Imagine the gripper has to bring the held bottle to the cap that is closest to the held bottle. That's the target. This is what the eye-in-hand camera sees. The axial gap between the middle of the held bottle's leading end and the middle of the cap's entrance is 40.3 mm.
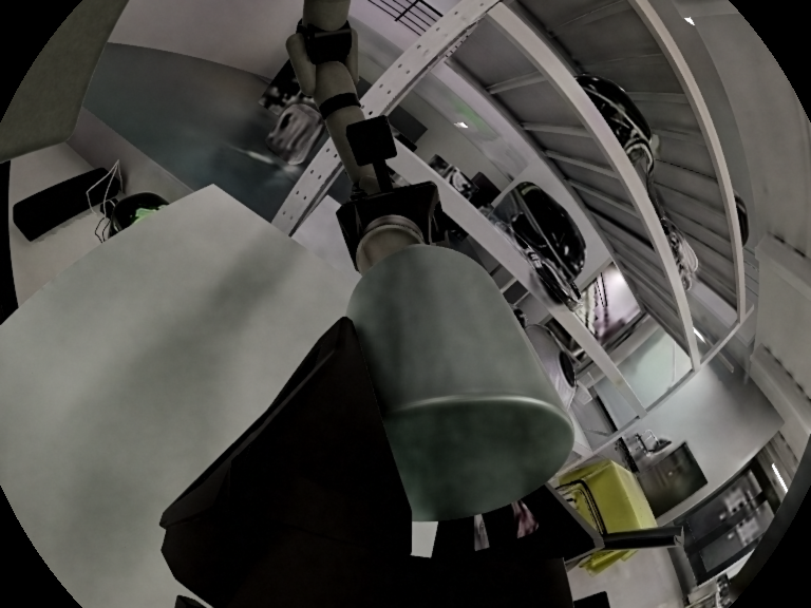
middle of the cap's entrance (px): (391, 259)
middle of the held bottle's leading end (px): (418, 277)
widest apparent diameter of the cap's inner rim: 66 px
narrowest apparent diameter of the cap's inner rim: 60 px
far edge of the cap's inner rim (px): (393, 288)
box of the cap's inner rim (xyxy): [358, 227, 424, 288]
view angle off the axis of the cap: 23°
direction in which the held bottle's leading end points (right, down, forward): [-0.03, -0.51, 0.86]
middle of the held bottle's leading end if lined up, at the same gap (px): (390, 285)
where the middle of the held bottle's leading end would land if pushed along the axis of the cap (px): (415, 252)

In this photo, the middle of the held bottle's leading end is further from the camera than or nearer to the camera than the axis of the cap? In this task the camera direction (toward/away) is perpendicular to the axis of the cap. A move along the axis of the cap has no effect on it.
nearer

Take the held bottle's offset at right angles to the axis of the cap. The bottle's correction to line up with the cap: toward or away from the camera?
Away
